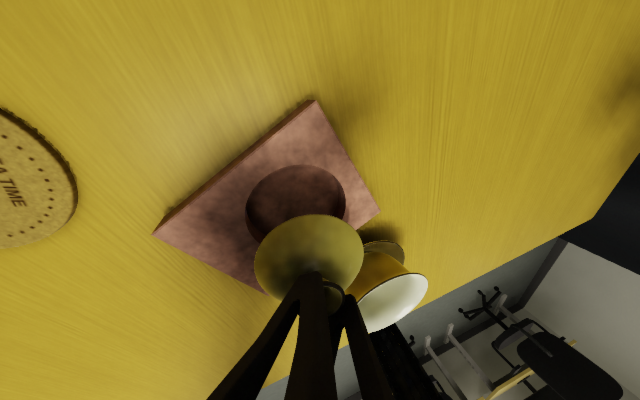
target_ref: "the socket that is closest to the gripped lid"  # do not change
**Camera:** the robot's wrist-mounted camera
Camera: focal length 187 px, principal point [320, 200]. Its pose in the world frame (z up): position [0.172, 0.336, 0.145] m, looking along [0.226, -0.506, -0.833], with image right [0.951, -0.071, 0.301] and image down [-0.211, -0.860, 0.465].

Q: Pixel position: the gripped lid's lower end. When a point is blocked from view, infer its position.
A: [311, 262]

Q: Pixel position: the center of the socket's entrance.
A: [299, 213]

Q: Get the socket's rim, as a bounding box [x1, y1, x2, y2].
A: [244, 164, 345, 252]

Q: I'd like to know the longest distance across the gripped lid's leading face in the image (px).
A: 110

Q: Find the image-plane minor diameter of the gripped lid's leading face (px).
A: 86

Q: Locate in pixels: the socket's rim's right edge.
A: [345, 196]

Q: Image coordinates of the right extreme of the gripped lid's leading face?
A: [362, 244]

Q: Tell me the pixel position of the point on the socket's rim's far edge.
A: [311, 247]

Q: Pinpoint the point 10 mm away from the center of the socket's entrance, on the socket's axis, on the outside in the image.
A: [302, 220]

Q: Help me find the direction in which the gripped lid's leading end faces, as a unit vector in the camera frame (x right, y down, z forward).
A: [-0.19, -0.37, 0.91]

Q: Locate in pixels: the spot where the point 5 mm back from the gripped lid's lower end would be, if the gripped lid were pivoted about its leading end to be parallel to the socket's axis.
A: [313, 267]

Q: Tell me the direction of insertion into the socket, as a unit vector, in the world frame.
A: [0.00, 0.00, -1.00]

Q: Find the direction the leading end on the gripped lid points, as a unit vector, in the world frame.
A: [0.10, -0.12, -0.99]

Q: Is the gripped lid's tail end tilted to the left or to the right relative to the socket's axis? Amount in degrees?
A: 4.6° left

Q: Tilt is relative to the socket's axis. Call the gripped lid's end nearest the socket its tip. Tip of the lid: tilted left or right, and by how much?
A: Right by 4.6°

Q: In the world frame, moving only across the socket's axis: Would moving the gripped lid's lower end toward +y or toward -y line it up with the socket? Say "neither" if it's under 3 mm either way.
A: +y

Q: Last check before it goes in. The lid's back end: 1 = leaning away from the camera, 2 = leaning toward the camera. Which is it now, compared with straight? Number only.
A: 2

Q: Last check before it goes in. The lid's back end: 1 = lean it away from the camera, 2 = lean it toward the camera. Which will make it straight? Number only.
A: 1

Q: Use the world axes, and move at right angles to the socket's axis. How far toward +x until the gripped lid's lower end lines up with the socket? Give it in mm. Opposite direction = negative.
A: +0.7

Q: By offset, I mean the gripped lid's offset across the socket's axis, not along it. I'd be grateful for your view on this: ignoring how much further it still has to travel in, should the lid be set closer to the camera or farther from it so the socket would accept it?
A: closer
